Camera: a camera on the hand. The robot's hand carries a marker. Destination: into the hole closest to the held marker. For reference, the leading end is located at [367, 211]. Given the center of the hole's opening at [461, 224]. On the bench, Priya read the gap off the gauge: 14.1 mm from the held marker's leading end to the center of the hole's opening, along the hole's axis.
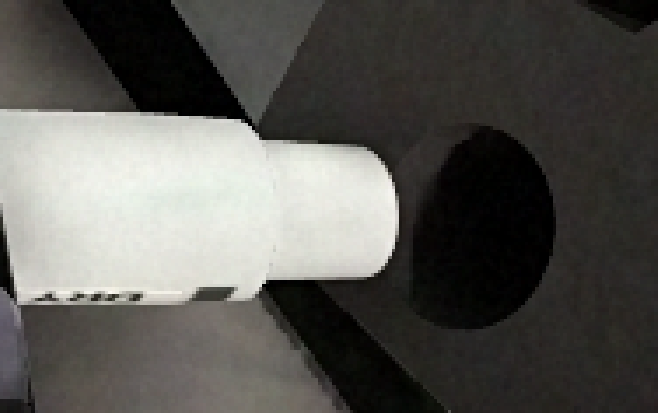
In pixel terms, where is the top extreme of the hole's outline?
[480, 124]

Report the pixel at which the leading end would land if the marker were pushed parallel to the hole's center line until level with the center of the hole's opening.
[461, 232]

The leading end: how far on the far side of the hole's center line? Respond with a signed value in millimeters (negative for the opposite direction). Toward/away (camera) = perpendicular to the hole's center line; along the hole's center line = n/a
-0.2

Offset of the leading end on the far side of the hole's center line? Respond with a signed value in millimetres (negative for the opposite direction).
-0.2

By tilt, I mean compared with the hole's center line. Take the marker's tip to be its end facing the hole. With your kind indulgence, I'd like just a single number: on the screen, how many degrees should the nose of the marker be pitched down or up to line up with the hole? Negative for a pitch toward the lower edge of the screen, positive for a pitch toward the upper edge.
-11°

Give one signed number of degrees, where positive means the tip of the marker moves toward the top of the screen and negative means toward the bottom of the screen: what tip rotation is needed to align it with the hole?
-11

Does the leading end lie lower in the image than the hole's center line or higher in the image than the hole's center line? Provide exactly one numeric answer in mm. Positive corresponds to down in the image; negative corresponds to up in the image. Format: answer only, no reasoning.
0.8

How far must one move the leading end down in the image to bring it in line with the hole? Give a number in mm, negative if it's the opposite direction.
-0.8

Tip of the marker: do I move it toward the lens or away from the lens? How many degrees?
Away from the lens, 17°

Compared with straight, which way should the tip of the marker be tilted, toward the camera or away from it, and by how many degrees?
Away from the camera, 17°
